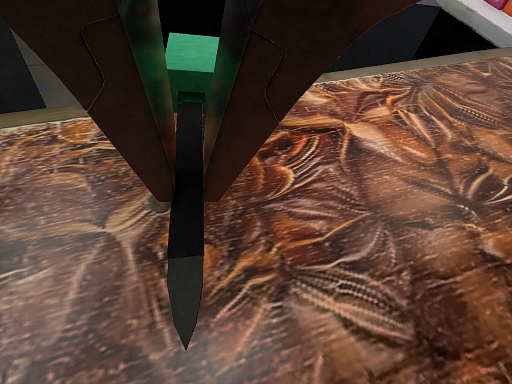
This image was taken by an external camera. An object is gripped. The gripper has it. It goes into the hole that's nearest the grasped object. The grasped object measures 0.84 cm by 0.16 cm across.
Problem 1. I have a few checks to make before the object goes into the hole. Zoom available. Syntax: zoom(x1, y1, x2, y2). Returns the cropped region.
zoom(130, 60, 240, 170)
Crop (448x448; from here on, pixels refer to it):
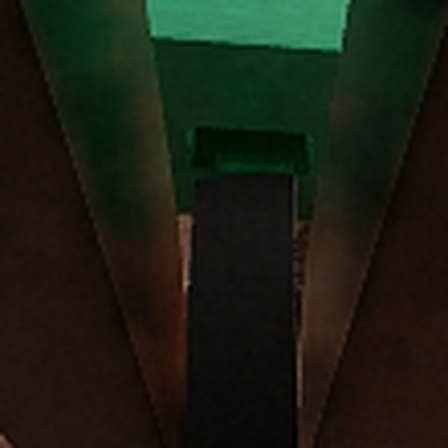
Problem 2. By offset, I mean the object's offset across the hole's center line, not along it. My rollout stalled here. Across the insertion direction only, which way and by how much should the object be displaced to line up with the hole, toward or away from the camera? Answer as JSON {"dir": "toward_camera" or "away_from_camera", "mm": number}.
{"dir": "toward_camera", "mm": 3}
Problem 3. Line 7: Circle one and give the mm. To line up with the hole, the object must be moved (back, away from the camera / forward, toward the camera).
Forward, toward the camera, 3 mm
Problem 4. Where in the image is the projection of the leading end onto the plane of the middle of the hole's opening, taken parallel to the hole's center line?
(246, 178)
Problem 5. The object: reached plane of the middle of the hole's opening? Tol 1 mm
yes
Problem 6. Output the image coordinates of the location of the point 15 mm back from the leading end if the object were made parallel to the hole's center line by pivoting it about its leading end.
(243, 270)
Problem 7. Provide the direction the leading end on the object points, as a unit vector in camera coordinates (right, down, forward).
[-0.11, -0.76, 0.64]
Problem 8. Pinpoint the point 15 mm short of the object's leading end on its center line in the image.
(242, 293)
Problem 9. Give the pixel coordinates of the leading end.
(245, 181)
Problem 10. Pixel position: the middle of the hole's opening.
(250, 150)
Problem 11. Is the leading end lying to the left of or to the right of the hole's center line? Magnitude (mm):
0 mm
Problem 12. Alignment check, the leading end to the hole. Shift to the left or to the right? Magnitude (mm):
0 mm
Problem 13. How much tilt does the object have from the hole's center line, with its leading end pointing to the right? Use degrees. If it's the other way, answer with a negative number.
0
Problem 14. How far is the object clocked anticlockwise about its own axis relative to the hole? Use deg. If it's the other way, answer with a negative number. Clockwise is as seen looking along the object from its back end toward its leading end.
9
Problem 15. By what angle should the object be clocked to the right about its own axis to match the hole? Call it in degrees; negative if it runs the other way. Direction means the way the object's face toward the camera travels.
9
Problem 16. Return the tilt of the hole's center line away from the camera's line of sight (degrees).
25
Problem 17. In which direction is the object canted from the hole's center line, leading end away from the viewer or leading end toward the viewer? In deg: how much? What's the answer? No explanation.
8° toward
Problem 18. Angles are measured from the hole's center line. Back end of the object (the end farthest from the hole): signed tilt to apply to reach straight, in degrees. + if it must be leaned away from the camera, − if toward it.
-8°
